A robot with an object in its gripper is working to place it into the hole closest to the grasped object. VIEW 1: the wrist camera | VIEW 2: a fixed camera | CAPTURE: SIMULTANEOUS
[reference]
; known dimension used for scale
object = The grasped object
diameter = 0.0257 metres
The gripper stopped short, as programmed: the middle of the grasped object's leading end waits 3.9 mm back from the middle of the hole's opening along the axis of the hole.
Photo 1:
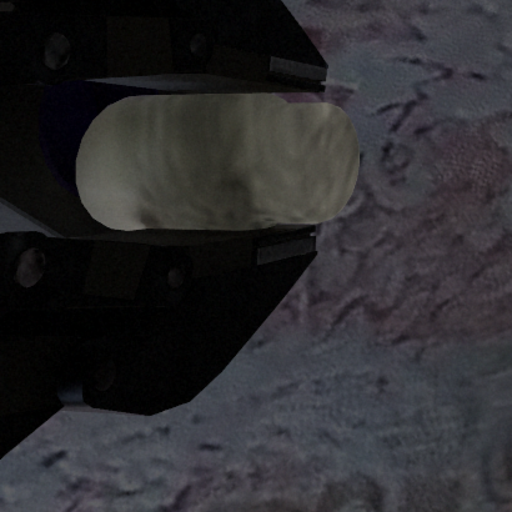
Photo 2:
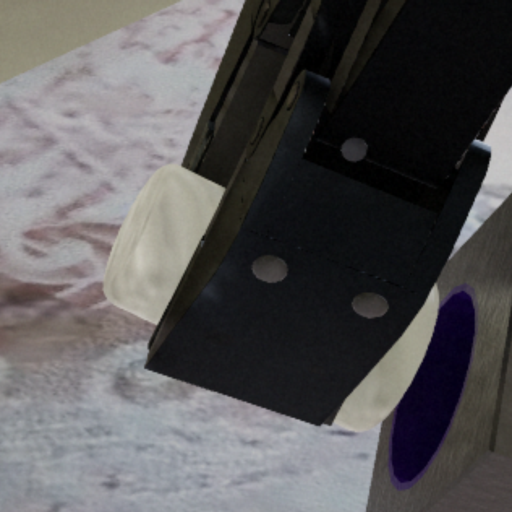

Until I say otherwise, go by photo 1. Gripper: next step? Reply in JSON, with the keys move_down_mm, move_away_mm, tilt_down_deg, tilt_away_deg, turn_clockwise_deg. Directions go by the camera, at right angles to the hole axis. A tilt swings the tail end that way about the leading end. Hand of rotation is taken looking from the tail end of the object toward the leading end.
{"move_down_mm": -8.8, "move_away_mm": -1.9, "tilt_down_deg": -1, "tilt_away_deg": 7, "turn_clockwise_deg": 0}
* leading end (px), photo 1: (128, 161)
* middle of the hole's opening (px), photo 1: (105, 117)
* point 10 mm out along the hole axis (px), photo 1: (153, 115)
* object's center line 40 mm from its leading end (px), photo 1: (312, 162)
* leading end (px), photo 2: (398, 356)
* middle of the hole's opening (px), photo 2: (432, 386)
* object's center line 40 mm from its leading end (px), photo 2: (158, 240)
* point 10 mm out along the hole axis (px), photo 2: (369, 365)
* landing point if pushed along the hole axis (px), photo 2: (422, 364)
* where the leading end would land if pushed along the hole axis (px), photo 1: (110, 162)
